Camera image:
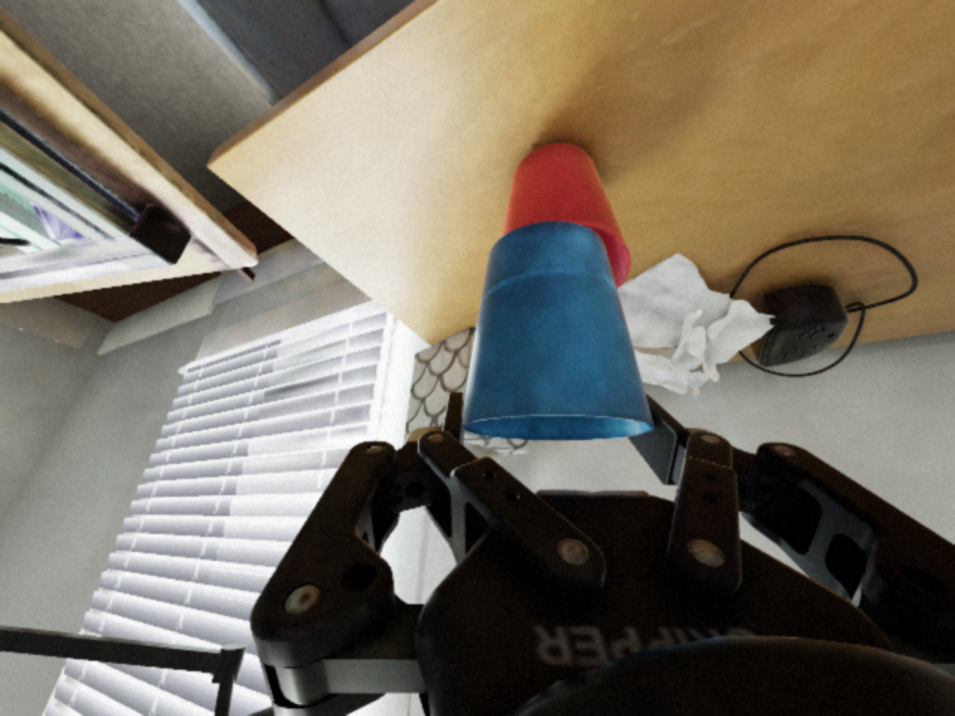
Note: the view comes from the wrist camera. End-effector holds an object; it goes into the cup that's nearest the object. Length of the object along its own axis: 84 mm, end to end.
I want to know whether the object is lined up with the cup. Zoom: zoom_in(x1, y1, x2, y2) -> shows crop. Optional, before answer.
zoom_in(240, 0, 800, 560)
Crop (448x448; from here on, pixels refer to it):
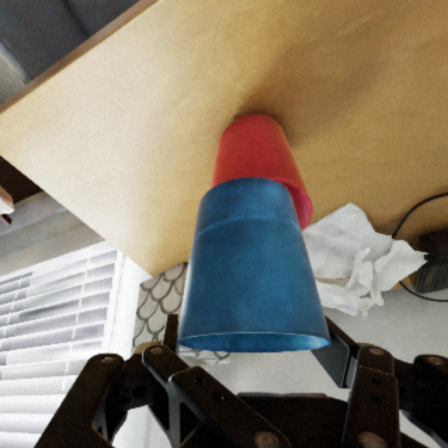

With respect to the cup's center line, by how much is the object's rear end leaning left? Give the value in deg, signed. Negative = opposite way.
1

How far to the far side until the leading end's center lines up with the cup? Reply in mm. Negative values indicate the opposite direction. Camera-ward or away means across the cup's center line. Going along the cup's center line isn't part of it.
33.6

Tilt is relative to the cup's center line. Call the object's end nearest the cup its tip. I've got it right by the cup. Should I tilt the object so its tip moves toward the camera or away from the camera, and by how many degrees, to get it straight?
Tip away from the camera, 8°
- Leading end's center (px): [244, 208]
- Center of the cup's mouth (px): [256, 221]
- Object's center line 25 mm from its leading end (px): [245, 244]
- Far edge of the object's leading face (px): [246, 231]
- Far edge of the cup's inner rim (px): [258, 249]
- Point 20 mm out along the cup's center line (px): [258, 243]
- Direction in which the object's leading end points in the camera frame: [0.03, -0.95, 0.33]
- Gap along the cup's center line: 16.2 mm
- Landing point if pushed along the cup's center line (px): [242, 188]
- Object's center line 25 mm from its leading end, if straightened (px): [246, 241]
